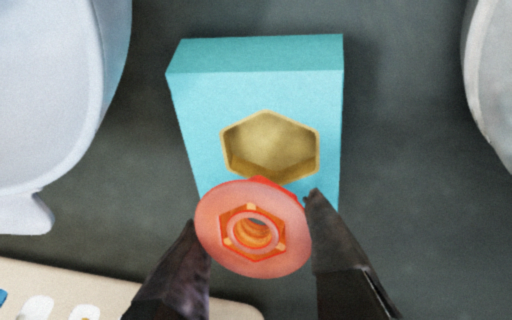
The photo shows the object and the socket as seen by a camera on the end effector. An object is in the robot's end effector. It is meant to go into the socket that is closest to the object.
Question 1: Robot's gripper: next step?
Swing the object's rear end 7° right and 13° away from the camera, pivoting on its leading end. Shift the object 9.4 mm towards the camera. Then push it straight in.

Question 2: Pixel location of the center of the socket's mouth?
(270, 151)

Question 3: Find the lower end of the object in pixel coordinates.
(261, 209)

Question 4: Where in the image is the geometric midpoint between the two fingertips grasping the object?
(254, 208)

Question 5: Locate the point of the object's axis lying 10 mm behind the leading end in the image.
(253, 229)

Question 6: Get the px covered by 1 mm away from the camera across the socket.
2.2

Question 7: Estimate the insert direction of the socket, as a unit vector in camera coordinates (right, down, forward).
[0.12, -0.70, 0.71]

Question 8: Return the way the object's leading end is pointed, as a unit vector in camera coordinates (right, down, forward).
[0.22, -0.50, 0.84]

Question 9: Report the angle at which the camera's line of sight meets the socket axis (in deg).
44

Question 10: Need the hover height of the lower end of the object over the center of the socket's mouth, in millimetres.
17.5

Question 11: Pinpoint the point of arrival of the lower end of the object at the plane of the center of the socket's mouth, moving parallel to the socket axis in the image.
(266, 171)

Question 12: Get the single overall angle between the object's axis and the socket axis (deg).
15
